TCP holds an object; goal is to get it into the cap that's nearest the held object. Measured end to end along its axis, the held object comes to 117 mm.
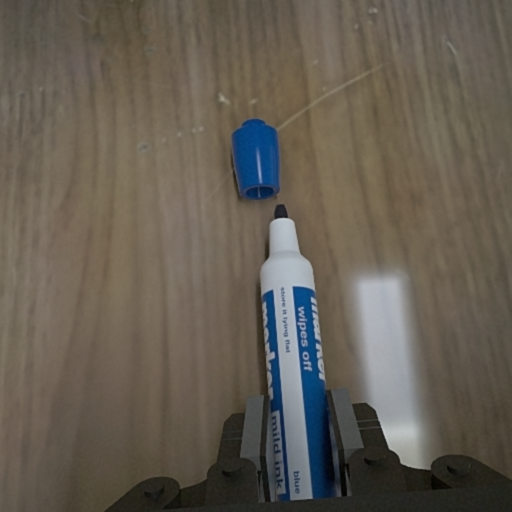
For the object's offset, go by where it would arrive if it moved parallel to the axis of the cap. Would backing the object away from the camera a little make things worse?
No
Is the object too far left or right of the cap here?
right
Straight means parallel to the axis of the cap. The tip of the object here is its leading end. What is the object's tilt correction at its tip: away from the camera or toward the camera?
The tip needs 8° toward the camera.
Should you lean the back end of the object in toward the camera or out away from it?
away
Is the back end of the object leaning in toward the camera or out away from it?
toward
